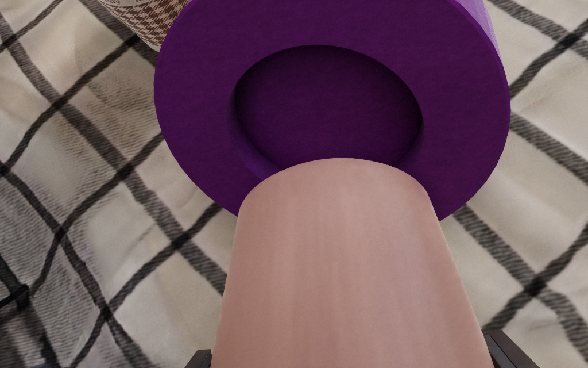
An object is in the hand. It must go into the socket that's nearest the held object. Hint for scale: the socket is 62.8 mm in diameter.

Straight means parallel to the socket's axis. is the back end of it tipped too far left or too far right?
right

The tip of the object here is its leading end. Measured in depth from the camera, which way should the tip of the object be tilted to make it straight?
Away from the camera

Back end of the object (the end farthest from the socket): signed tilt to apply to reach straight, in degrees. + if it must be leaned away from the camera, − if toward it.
-5.9°

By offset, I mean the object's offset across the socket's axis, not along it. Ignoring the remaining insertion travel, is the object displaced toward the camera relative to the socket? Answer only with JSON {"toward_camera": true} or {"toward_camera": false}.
{"toward_camera": false}
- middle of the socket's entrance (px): (322, 134)
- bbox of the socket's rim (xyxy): [227, 44, 423, 202]
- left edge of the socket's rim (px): (226, 119)
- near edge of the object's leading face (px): (348, 153)
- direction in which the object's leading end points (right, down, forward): [-0.03, -0.78, 0.63]
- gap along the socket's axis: 0.0206 m
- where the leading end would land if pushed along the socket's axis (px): (340, 172)
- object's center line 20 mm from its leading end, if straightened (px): (326, 269)
